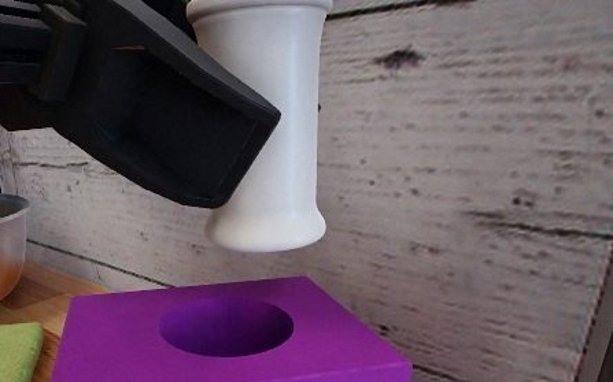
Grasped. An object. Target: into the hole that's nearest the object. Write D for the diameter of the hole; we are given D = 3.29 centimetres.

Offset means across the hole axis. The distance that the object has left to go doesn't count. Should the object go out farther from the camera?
No
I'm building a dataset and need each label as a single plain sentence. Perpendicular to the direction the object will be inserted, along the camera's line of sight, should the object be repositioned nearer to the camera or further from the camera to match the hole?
It should be repositioned nearer to the camera.
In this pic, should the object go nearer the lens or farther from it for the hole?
Nearer
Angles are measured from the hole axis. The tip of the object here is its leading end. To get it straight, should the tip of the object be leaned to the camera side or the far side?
Lean it 2° to the camera side.
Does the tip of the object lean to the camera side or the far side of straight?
It leans to the far side, by 2°.
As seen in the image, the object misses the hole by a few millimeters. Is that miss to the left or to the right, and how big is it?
To the right, 9 mm
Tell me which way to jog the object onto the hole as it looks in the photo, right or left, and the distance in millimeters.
Left, 9 millimeters
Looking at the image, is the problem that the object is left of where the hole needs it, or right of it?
It's right of it.
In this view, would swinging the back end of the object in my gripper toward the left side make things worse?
Yes
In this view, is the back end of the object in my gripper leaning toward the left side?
Yes
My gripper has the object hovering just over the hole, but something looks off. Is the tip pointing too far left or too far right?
Too far right.
